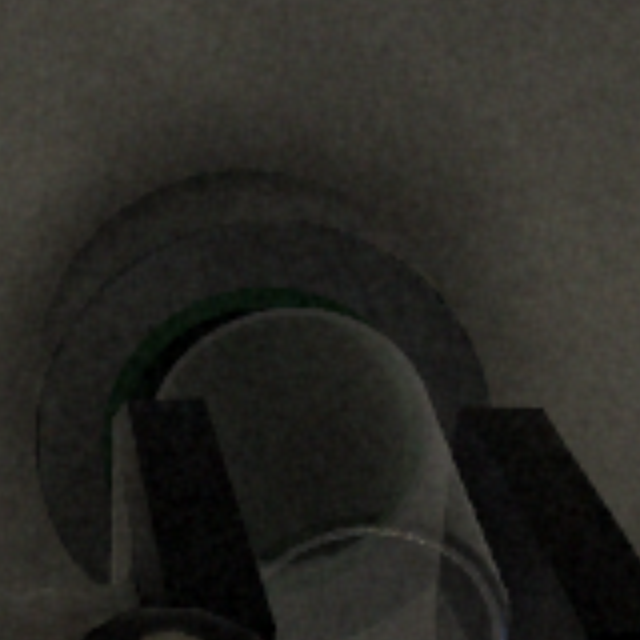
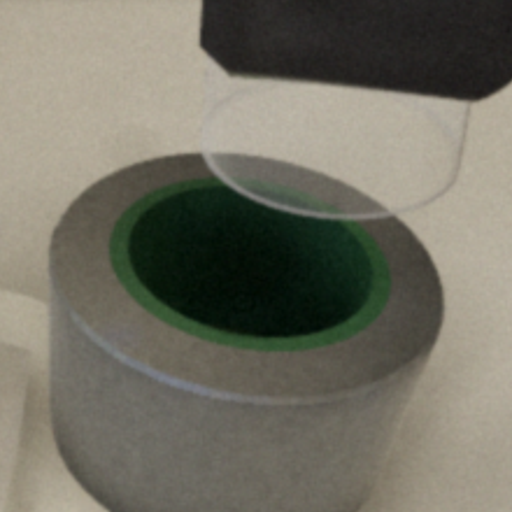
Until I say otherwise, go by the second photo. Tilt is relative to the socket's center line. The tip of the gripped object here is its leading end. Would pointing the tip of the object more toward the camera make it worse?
No

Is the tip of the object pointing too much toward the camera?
No

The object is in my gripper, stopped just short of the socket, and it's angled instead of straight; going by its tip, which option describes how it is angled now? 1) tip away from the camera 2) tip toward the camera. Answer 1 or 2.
1

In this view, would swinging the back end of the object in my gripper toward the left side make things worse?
Yes

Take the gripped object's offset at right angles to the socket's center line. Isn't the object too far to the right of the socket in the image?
Yes

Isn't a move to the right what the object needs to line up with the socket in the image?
No

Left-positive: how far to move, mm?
4.9 mm
